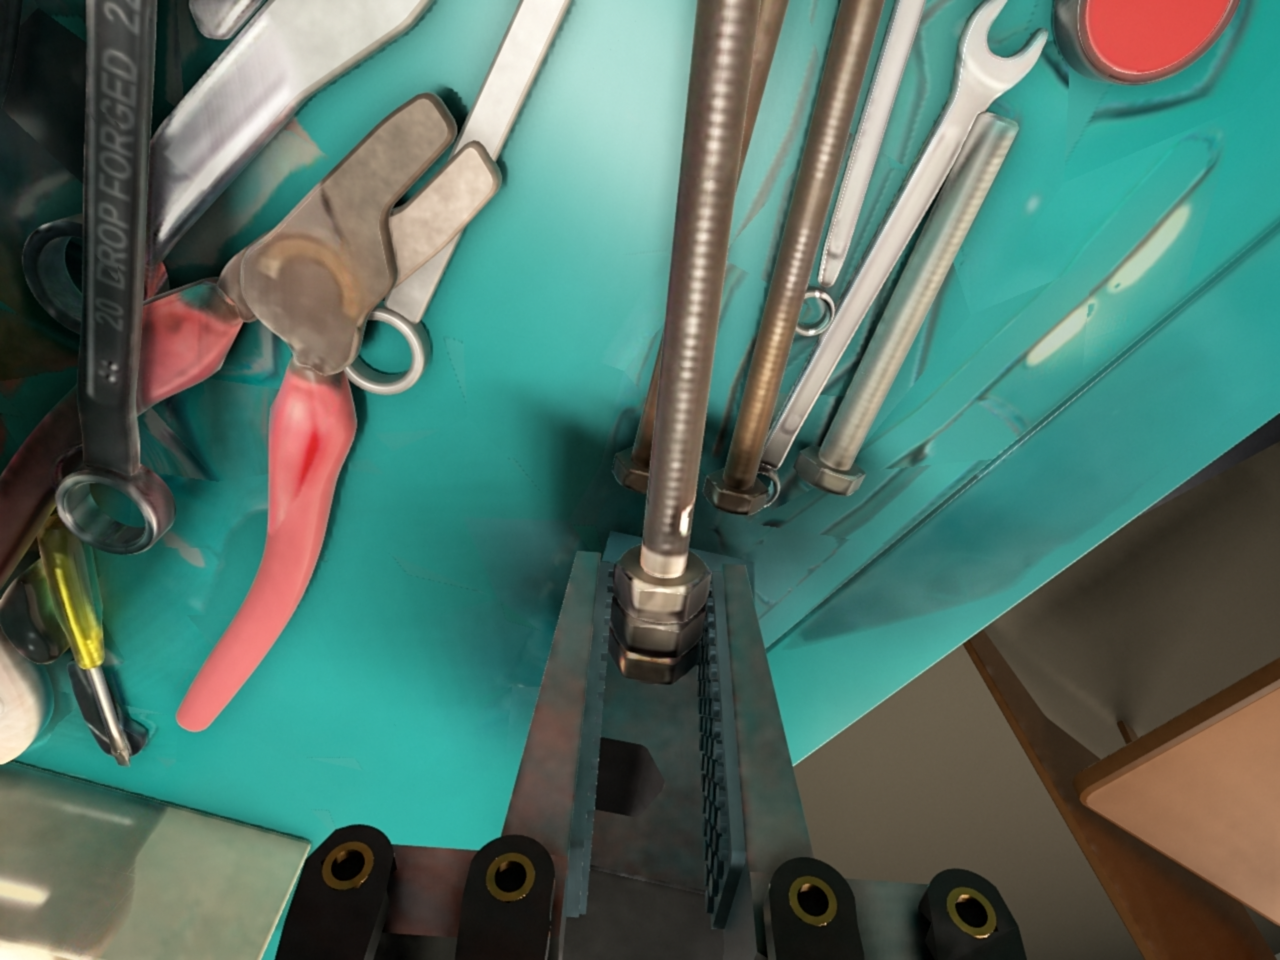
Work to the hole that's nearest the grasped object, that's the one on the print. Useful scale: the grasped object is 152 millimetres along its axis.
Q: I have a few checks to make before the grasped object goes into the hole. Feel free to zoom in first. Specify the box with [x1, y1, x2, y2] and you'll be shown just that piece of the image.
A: [310, 300, 970, 960]
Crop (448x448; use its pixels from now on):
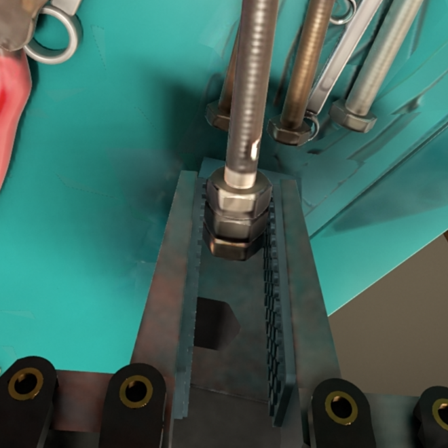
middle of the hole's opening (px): (208, 322)
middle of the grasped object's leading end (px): (232, 243)
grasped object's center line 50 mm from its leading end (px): (249, 92)
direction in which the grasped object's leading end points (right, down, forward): [-0.09, 0.89, 0.44]
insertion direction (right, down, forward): [-0.17, 0.85, 0.50]
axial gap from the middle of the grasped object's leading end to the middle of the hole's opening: 2.43 cm
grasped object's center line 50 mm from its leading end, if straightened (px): (267, 99)
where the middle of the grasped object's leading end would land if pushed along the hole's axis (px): (218, 297)
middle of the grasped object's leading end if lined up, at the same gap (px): (221, 266)
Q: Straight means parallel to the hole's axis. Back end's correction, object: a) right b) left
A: a
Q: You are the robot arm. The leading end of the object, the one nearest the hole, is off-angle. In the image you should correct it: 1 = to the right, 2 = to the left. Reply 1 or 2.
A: 2
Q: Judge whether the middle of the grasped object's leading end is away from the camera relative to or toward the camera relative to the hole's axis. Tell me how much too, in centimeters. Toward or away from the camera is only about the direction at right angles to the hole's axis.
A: away, 1.06 cm
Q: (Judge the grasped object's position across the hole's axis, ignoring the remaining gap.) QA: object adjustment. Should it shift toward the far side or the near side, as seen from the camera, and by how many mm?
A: Near side, 10.6 mm
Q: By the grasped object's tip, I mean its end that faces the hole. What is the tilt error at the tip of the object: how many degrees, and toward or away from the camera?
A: 3° toward the camera
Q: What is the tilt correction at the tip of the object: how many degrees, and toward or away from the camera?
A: 3° away from the camera
